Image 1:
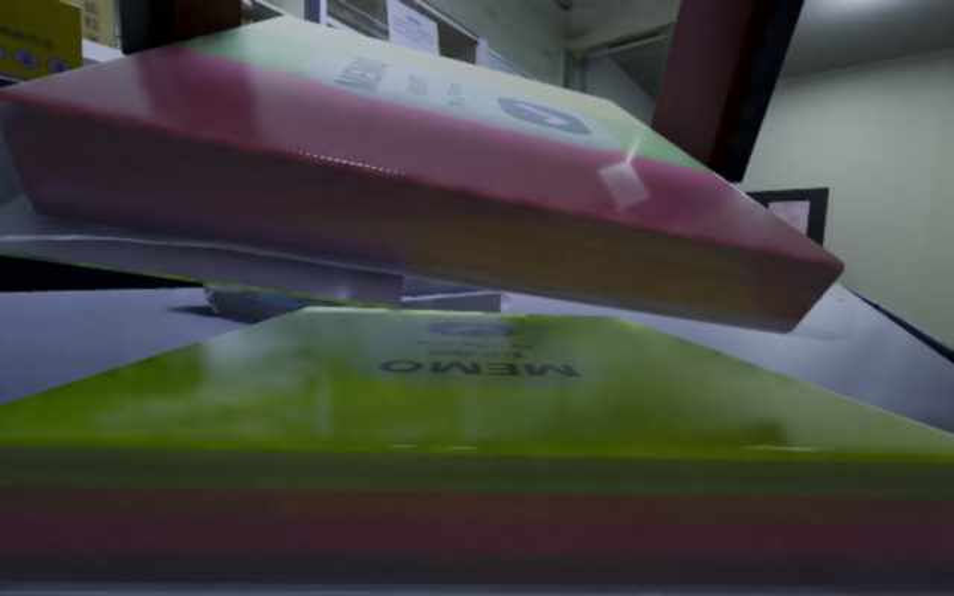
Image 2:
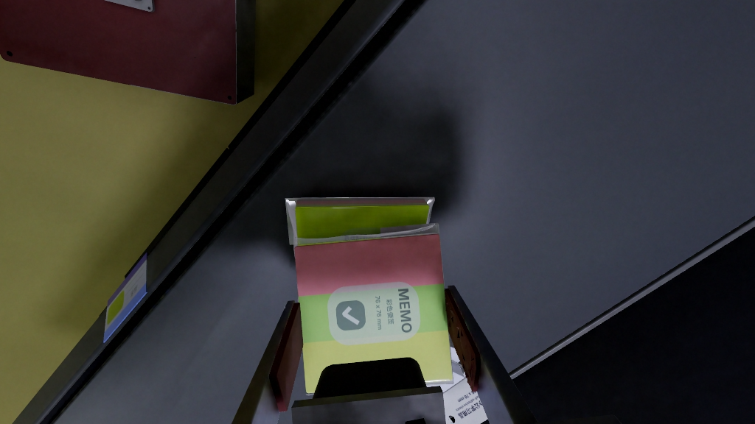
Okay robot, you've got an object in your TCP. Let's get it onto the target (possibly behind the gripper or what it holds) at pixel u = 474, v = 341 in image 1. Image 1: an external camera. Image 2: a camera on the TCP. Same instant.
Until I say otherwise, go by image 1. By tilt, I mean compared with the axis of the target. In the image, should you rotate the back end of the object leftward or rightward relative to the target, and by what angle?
Leftward, 11.0°
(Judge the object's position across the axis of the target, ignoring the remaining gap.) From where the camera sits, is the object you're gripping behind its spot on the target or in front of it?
Behind
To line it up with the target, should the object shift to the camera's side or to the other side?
the camera's side
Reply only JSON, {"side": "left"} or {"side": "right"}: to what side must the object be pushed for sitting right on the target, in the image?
{"side": "right"}
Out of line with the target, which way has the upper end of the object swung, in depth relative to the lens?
Toward the lens
